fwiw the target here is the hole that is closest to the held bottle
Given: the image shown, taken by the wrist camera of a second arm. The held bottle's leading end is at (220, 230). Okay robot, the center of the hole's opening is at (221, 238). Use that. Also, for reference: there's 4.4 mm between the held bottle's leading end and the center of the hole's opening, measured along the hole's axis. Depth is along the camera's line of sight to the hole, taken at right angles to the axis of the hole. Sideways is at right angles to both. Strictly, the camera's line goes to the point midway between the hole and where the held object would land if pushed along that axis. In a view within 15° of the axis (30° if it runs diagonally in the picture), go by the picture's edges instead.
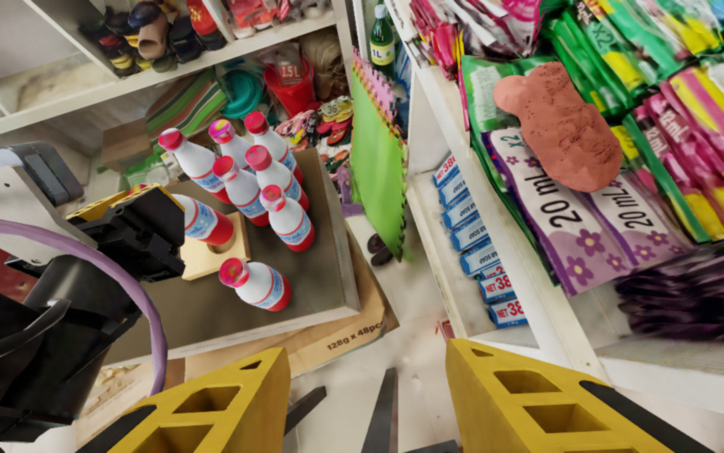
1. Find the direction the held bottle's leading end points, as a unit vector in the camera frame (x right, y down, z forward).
[0.11, 0.27, 0.96]
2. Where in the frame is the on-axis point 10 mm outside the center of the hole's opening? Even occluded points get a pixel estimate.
(217, 236)
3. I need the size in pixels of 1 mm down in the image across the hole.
0.7
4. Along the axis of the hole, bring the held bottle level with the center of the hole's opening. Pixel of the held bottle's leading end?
(222, 231)
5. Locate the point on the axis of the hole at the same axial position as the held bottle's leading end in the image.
(219, 237)
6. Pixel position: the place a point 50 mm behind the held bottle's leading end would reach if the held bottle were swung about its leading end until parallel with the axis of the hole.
(198, 218)
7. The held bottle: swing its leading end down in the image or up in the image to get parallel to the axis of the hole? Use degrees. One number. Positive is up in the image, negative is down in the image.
-3
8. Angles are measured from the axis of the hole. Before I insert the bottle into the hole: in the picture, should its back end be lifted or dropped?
Lifted
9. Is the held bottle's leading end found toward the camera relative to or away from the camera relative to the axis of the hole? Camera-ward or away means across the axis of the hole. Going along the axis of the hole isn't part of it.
Away
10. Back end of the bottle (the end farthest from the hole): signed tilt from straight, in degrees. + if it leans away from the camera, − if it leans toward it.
-3°
